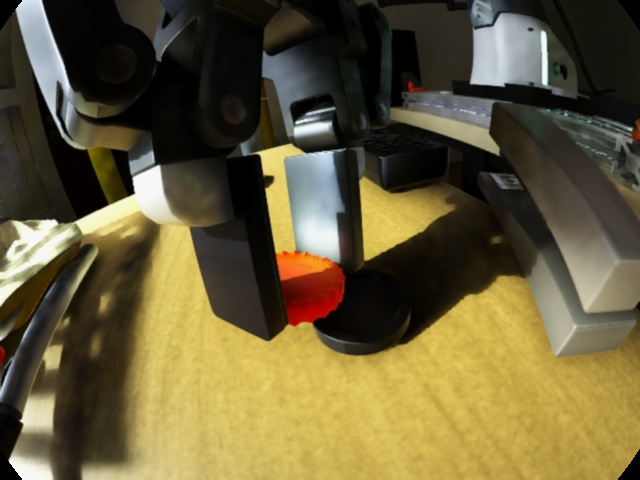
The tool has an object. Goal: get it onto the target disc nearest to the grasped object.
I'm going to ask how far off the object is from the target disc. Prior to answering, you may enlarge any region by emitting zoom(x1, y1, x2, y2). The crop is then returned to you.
zoom(100, 60, 480, 440)
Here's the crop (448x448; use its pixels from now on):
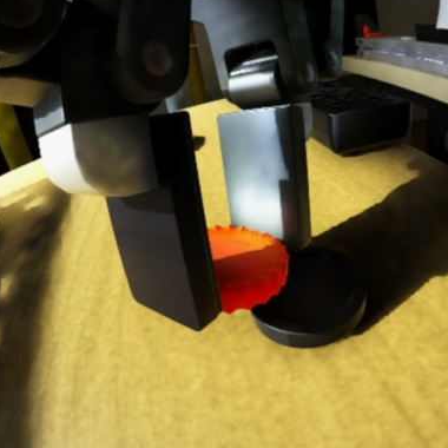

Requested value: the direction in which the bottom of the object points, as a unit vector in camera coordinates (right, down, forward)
[0.01, 0.93, 0.38]

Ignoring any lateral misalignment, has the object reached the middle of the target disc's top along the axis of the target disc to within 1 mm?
no

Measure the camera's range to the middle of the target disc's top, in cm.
8.2 cm

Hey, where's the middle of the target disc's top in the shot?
(305, 284)

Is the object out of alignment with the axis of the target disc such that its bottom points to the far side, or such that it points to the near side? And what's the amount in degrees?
9° to the near side

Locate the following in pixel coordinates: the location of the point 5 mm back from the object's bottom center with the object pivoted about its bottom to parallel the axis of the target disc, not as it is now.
(217, 259)

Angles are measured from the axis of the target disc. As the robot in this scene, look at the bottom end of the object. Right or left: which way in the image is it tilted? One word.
left

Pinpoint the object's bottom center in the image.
(222, 274)

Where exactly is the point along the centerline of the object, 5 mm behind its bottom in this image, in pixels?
(221, 256)

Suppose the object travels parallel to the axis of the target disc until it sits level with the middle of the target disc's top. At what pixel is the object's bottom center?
(230, 296)

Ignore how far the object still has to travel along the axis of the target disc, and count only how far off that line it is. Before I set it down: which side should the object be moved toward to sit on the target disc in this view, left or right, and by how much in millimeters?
Right, 20.2 millimeters

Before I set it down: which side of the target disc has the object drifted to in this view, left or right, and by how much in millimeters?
Left, 20.2 millimeters
